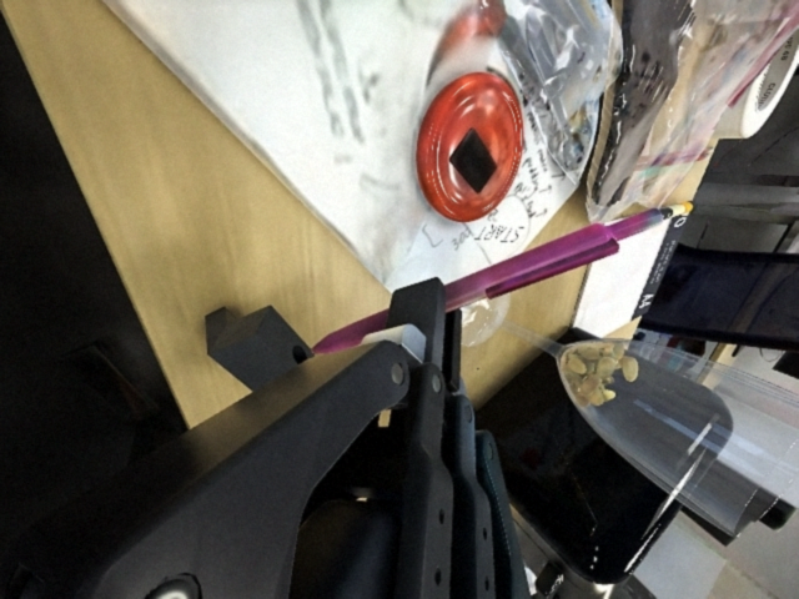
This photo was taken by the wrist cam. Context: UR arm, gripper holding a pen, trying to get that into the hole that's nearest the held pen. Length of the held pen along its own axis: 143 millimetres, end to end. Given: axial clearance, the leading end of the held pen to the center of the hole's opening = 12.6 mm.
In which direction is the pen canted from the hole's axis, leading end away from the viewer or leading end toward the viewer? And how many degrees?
12° away
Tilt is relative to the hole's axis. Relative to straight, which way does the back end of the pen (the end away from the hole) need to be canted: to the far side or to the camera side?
Far side
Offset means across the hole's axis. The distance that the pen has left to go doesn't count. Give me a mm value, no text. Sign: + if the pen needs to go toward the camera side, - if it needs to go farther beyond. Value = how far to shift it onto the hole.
-8.2
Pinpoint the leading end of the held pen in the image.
(312, 351)
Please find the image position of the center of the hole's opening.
(299, 355)
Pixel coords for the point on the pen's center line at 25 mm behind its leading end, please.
(352, 335)
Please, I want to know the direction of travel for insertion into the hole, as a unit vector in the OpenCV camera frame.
[-0.91, 0.36, 0.21]
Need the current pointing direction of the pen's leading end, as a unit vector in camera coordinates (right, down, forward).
[-0.85, 0.35, 0.40]
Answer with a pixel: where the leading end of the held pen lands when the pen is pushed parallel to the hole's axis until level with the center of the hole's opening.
(291, 359)
